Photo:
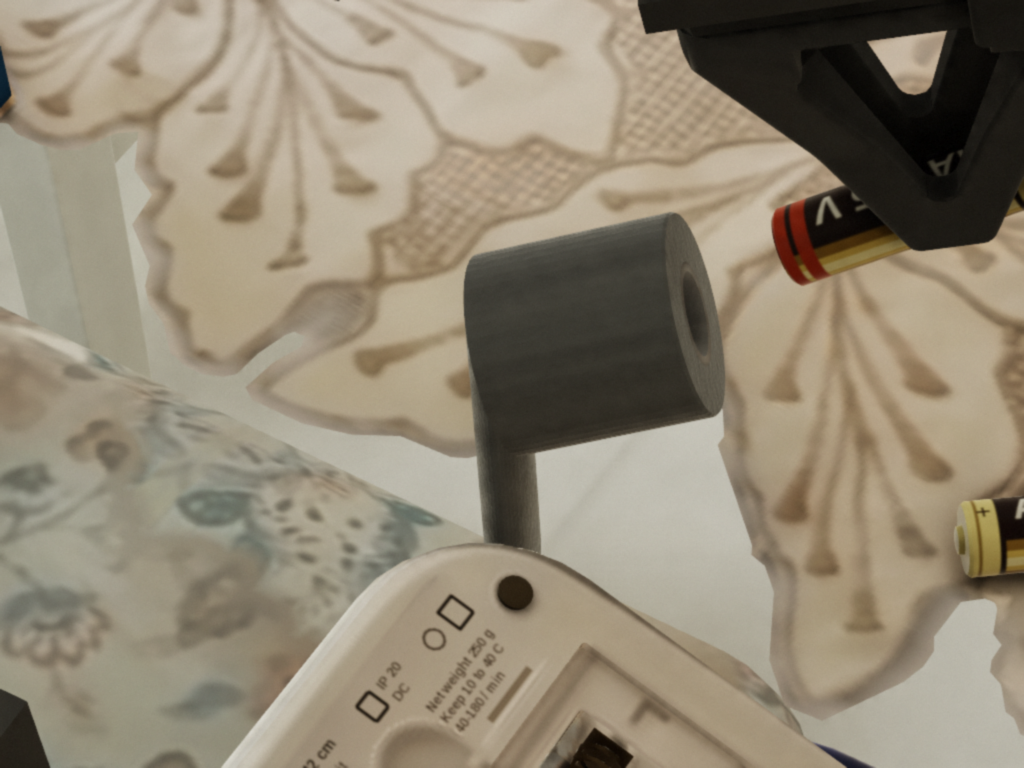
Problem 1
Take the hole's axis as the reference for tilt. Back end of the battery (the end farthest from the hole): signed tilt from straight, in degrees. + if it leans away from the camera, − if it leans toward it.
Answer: -7°
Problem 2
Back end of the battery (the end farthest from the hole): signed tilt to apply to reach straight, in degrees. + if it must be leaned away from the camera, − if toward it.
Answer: 7°
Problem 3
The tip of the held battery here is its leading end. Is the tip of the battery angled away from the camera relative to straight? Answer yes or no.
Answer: yes
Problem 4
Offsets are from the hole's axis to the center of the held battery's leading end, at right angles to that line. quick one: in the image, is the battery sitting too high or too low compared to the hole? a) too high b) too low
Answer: a
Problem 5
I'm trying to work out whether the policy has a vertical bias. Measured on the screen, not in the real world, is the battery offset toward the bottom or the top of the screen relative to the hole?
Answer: Top
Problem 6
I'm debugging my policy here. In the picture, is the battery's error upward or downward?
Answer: Upward
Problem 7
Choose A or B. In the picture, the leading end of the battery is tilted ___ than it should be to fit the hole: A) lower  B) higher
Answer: A
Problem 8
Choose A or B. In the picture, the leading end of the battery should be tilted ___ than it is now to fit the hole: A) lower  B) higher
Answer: B
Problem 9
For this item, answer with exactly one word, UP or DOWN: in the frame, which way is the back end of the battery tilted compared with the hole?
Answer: UP
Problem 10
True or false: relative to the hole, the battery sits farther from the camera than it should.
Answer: False
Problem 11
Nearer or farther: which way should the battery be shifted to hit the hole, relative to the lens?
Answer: Farther
